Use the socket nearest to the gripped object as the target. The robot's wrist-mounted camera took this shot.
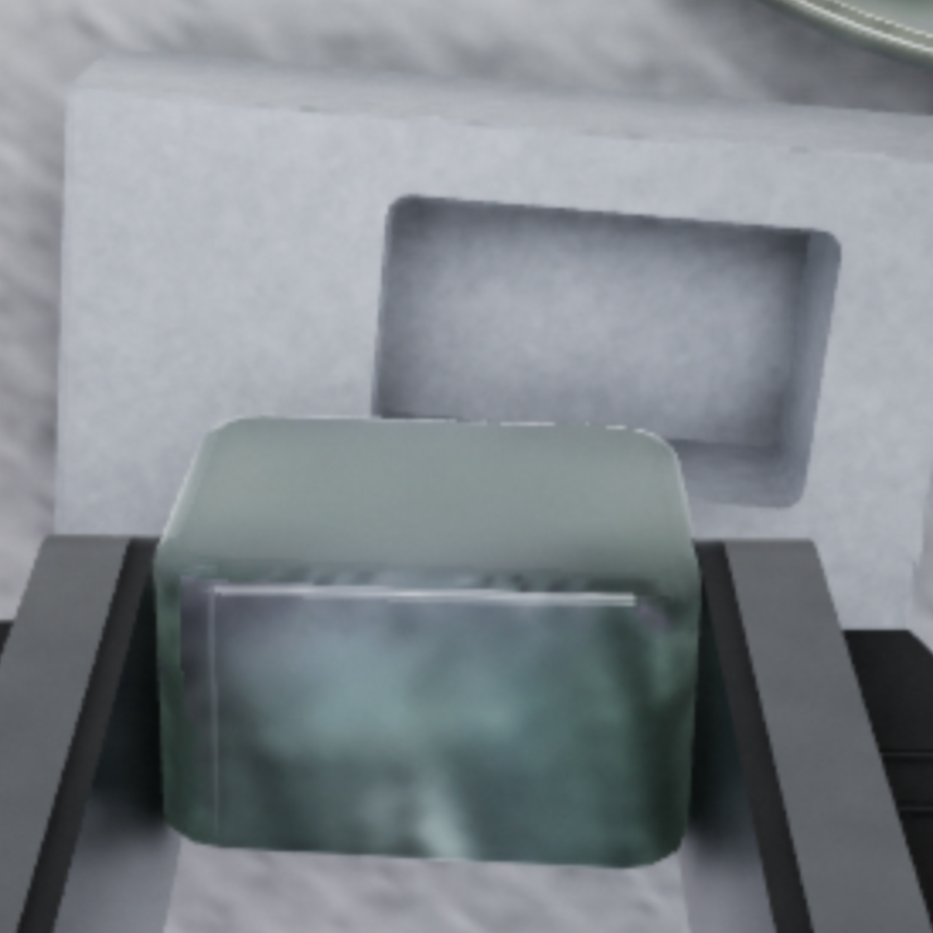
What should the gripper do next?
Roll the gripped object 4° clockwise, as seen from its tail end. Shift the gripped object 12.4 mm to the right. Then guide it straight in.
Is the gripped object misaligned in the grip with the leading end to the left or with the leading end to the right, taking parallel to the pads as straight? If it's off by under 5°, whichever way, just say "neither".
neither
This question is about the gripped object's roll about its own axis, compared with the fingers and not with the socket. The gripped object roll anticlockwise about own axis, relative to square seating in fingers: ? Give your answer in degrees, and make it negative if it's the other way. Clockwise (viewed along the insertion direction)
-1
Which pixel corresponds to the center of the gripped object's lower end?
(436,540)
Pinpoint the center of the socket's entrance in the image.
(597,354)
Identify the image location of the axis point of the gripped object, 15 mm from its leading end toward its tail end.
(427,642)
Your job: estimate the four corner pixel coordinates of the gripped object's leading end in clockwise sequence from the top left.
(222,406), (659,420), (644,671), (226,653)
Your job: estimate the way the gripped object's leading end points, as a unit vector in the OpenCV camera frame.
[0.10, -0.32, 0.94]
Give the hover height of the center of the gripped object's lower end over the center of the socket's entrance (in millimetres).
33.7
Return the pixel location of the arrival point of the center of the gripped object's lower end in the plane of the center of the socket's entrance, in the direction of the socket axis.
(448,381)
